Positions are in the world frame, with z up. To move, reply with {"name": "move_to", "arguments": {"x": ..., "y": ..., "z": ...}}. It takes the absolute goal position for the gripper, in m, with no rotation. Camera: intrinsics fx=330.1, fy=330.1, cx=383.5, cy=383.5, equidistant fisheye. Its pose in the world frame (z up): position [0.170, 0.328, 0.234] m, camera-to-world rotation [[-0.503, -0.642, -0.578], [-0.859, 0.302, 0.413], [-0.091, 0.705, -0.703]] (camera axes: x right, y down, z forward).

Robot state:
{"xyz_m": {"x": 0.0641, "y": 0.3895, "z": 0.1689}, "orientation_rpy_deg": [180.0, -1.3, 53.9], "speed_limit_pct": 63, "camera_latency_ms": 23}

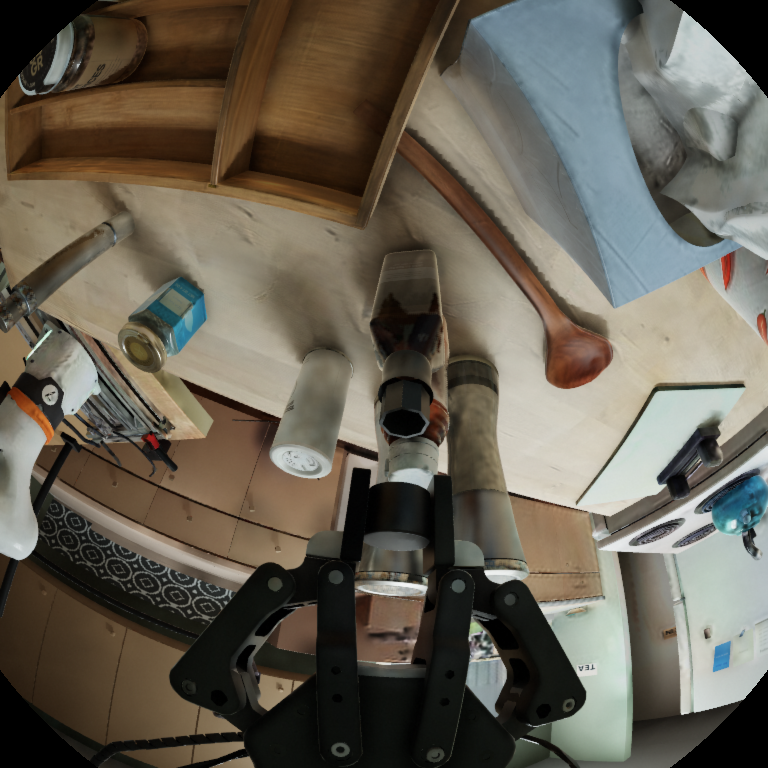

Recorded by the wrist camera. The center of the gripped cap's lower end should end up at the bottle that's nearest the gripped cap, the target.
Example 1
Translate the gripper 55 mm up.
{"name": "move_to", "arguments": {"x": 0.0641, "y": 0.3895, "z": 0.2239}}

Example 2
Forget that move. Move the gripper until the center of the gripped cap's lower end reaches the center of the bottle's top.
{"name": "move_to", "arguments": {"x": 0.0746, "y": 0.3836, "z": 0.1404}}
